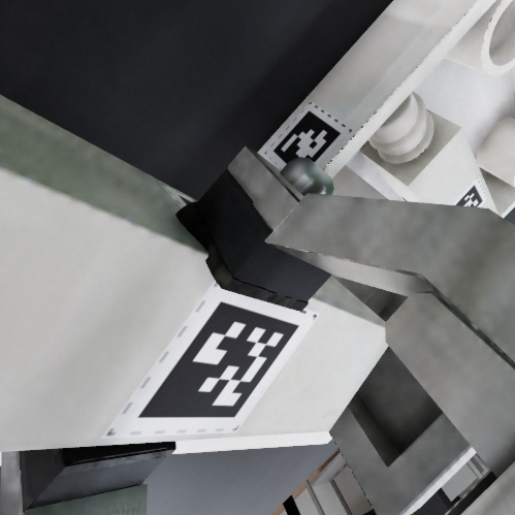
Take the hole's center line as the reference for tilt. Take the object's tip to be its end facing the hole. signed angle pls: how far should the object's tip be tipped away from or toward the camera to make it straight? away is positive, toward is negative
+2°
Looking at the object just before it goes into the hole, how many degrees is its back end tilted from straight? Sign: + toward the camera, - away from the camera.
-2°
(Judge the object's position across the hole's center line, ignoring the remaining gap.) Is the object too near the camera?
No
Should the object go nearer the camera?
Yes
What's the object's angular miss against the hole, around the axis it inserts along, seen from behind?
9 degrees counterclockwise
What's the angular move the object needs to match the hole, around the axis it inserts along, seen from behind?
9 degrees clockwise
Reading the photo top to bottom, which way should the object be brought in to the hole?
Toward the bottom
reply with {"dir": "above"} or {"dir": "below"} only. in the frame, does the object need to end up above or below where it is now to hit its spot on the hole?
{"dir": "below"}
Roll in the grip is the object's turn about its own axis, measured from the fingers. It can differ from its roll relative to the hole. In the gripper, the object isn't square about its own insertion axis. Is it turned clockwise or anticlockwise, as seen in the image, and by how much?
anticlockwise, 8°
